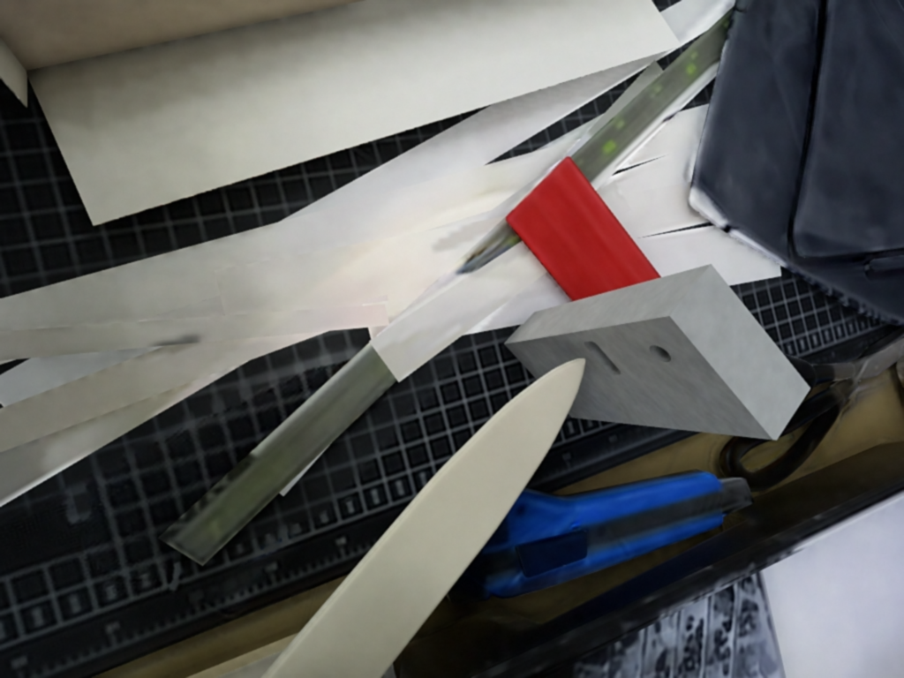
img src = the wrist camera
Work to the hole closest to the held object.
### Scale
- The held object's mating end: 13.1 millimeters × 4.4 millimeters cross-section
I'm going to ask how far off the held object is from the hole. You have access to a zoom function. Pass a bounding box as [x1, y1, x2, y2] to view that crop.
[470, 310, 640, 480]
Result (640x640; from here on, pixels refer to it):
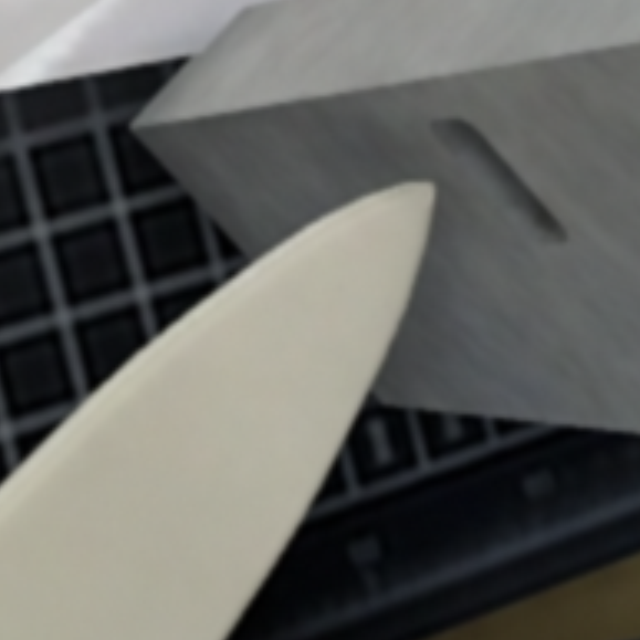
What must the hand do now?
Shift the held object 4.7 mm right and 3.5 mm to the near side. Then guide it straight in.
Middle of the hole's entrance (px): (499, 181)
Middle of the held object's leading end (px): (425, 183)
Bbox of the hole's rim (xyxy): [431, 117, 567, 244]
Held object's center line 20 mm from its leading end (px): (290, 347)
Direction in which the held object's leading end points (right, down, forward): [0.65, -0.69, 0.31]
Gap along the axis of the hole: 2.9 mm
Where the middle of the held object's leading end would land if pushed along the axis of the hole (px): (445, 161)
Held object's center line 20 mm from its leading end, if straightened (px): (287, 347)
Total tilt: 1 degree
